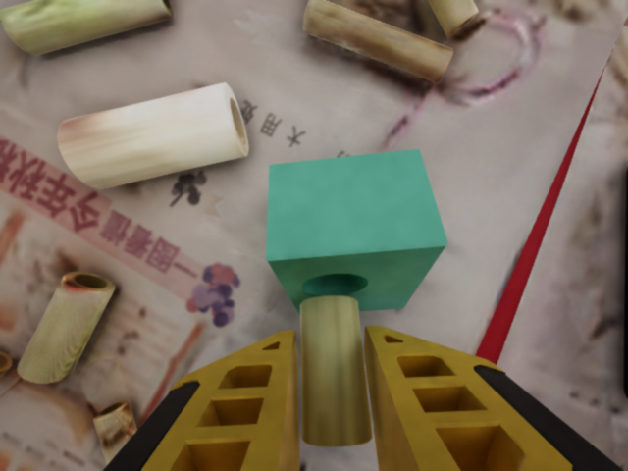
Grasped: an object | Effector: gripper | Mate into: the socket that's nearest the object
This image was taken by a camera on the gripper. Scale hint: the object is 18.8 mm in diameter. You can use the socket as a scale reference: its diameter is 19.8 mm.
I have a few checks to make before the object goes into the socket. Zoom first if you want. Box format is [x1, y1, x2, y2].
[190, 210, 450, 470]
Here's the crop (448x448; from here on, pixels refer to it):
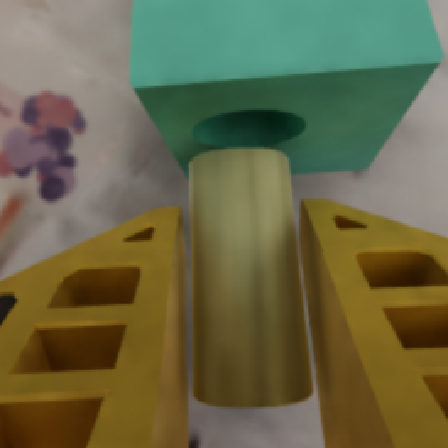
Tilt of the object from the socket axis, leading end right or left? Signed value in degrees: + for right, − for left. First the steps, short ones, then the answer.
Leading end at [238, 159]
30 mm back along its center line: [249, 341]
If it were straight, that would be at [251, 341]
The difference has a component of 2.1 px left
At about 6.13 px/mm, that's 2.1 / 6.13 = 0.3 mm
Its back end leans asin(0.3 / 30) = 1° that way, so its leading end points right
=> +1
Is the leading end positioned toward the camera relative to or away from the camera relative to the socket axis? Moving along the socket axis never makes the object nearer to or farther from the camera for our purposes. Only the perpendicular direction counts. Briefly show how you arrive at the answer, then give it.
Leading end at [238, 159], socket at [248, 130]
Gap along the axis ≈ 1.8 mm
Pushed straight in, it lands at [237, 150]
Its miss has a component of 18.6 px away from the camera
Scale that way ≈ 1.68 px/mm
Offset = 18.6 / 1.68 = 11.1 mm
=> away
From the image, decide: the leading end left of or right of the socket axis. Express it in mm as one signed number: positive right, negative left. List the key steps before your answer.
Leading end at [238, 159], socket at [248, 130]
Gap along the axis ≈ 1.8 mm
Pushed straight in, it lands at [237, 150]
Its miss has a component of 12.1 px left
Scale that way ≈ 5.46 px/mm
Offset = 12.1 / 5.46 = 2.2 mm
=> -2.2
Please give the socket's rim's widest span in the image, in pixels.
116 px
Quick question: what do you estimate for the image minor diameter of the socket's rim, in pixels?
38 px
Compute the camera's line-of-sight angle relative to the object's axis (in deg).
77 degrees
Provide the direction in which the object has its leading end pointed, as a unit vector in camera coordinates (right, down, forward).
[-0.04, -0.89, 0.45]
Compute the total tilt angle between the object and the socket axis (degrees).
2 degrees
